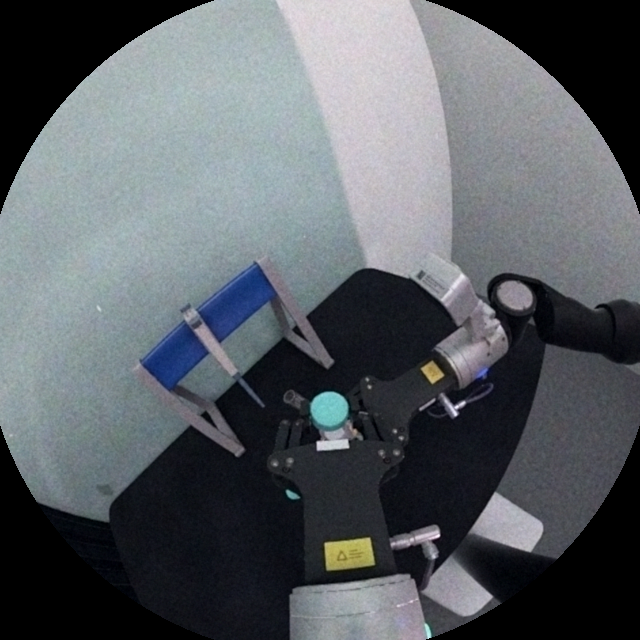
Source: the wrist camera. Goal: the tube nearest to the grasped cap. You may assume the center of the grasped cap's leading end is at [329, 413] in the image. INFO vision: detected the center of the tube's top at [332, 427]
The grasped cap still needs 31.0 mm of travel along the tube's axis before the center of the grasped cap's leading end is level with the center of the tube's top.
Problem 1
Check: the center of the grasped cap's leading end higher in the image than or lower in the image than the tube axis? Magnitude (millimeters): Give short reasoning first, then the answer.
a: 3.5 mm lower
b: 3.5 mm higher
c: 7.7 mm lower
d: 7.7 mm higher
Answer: Leading end at [329, 413], tube at [332, 427]
Gap along the axis ≈ 31.0 mm
Pushed straight on, it lands at [336, 424]
Its miss has a component of 3.2 px toward the top of the picture
Scale that way ≈ 0.91 px/mm
Offset = 3.2 / 0.91 = 3.5 mm
Answer: b
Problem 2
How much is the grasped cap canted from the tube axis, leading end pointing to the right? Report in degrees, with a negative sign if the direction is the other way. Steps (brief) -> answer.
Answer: Leading end at [329, 413]
10 mm back along its center line: [329, 410]
If it were straight, that would be at [326, 410]
The difference has a component of 2.8 px to the right
At about 1.14 px/mm, that's 2.8 / 1.14 = 2.5 mm
Its back end leans asin(2.5 / 10) = 14° that way, so its leading end points to the left
Answer: -14
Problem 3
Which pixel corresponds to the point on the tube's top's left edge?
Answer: [319, 429]
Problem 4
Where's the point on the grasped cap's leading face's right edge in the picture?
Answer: [348, 413]
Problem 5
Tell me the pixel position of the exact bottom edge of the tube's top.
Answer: [333, 441]
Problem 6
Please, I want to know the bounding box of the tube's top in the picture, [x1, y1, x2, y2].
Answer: [319, 415, 346, 441]
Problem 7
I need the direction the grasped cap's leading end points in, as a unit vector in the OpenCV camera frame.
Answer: [0.03, 0.69, 0.73]
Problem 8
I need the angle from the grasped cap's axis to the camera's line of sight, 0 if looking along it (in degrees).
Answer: 20
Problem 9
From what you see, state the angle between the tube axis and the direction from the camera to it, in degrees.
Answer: 22
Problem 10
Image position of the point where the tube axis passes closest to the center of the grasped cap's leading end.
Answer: [324, 418]
